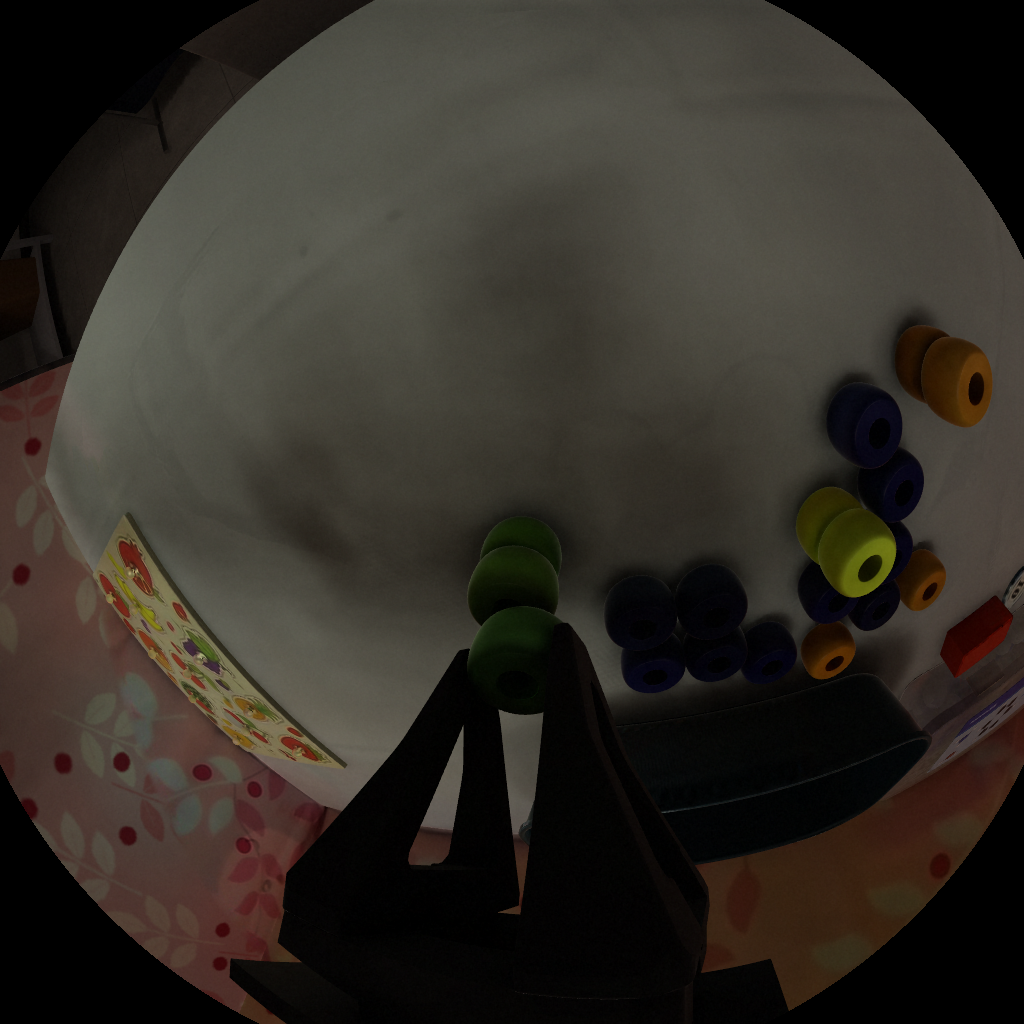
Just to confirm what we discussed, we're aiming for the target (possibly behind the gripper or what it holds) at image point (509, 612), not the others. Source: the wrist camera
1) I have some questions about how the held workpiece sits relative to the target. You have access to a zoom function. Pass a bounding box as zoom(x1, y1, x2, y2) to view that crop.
zoom(400, 480, 650, 730)
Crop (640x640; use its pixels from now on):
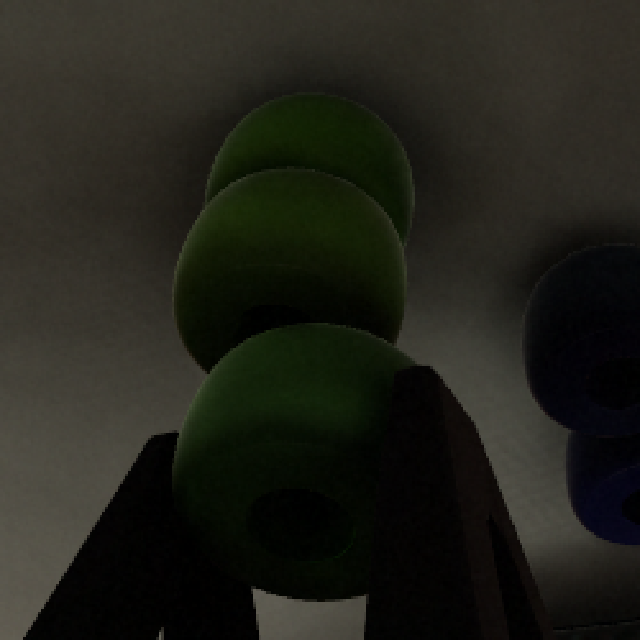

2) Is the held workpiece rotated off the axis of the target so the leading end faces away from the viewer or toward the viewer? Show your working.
If it were straight, the held workpiece would be seen about 47° from end-on
It's seen about 40° from end-on
Its back end leans 47 - 40 = 7° toward the viewer, so its leading end points away from the viewer
Answer: away

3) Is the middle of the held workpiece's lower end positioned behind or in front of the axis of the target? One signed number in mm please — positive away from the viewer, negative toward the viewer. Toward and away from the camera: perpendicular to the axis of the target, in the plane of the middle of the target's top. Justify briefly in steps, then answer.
Leading end at (327, 409), target at (279, 338)
Gap along the axis ≈ 8.6 mm
Pushed straight on, it lands at (336, 357)
Its miss has a component of 7.1 px away from the viewer
Scale that way ≈ 6.07 px/mm
Offset = 7.1 / 6.07 = 1.2 mm
Answer: 1.2

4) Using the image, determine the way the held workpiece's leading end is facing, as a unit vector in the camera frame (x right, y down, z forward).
[0.17, -0.36, 0.92]
